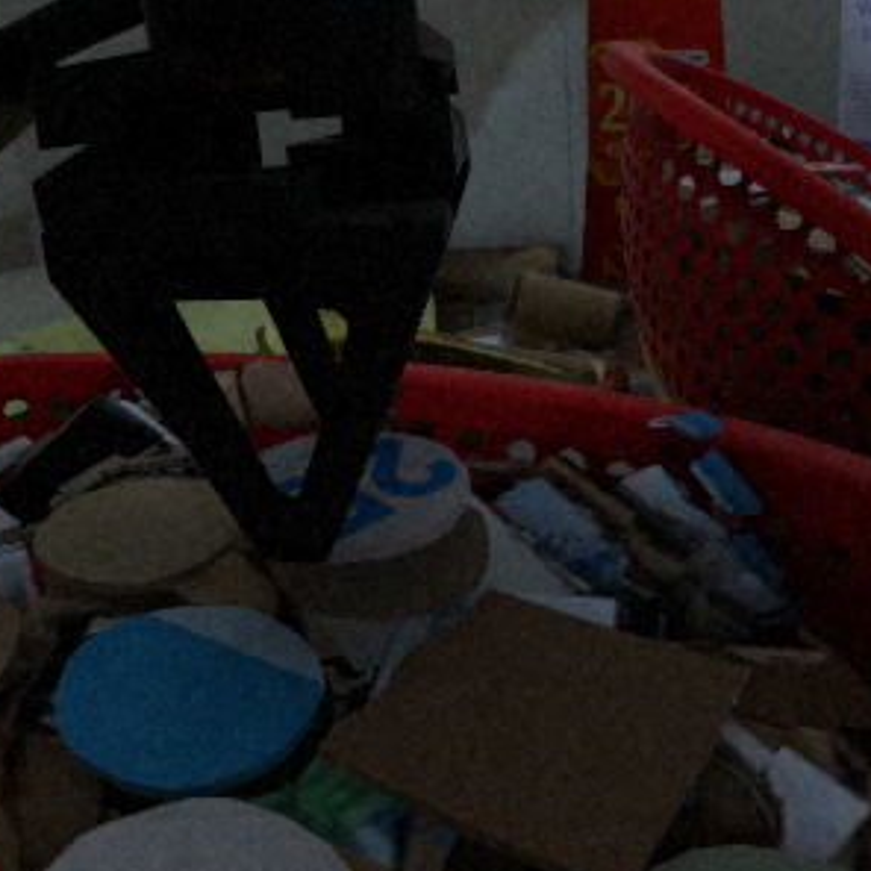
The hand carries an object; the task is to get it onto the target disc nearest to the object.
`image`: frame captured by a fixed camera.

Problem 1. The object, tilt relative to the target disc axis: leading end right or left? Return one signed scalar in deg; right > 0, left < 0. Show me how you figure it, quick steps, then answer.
Leading end at [349, 494]
10 mm back along its center line: [347, 457]
If it were straight, that would be at [347, 457]
The difference has a component of 0.7 px right
At about 4.25 px/mm, that's 0.7 / 4.25 = 0.2 mm
Its top leans asin(0.2 / 10) = 1° that way, so its leading end points left
=> -1
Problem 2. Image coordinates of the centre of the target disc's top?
[378, 539]
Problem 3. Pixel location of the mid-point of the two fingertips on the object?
[328, 490]
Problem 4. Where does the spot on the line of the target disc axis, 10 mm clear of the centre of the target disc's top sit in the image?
[377, 504]
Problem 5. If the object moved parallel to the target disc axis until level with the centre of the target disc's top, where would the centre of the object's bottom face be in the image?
[351, 538]
